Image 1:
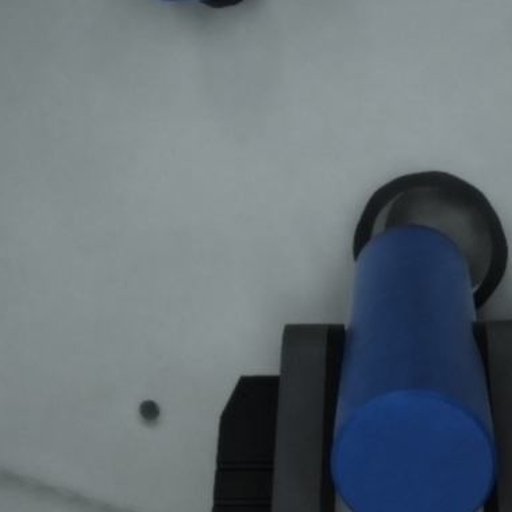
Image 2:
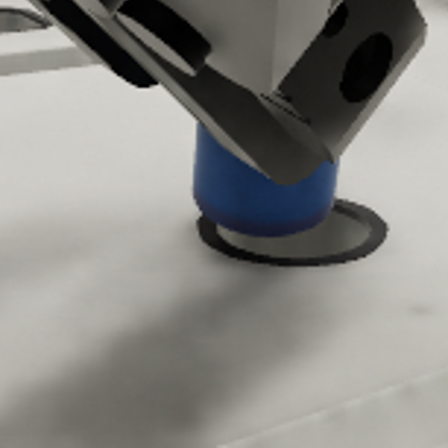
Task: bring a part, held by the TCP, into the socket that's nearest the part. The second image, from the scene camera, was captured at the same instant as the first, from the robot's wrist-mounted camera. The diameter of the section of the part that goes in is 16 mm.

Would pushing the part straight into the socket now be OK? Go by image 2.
Not yet. Tilt the part's tail end 4° left and 15° to the far side, pivoting on its leading end. Move the part 3.6 mm right and 1.3 mm to the far side. Then slide it straight in.
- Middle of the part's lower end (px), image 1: [411, 278]
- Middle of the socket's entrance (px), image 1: [430, 248]
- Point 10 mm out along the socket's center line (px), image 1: [413, 262]
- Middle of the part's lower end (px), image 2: [263, 195]
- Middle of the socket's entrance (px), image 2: [294, 226]
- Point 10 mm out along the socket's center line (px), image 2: [297, 143]
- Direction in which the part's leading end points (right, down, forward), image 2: [-0.13, 0.88, 0.46]
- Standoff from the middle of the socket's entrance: 4.2 mm
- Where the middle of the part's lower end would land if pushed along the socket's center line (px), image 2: [262, 230]
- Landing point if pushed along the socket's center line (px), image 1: [418, 271]
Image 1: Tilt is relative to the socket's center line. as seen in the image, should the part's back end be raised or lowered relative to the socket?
it should be raised.
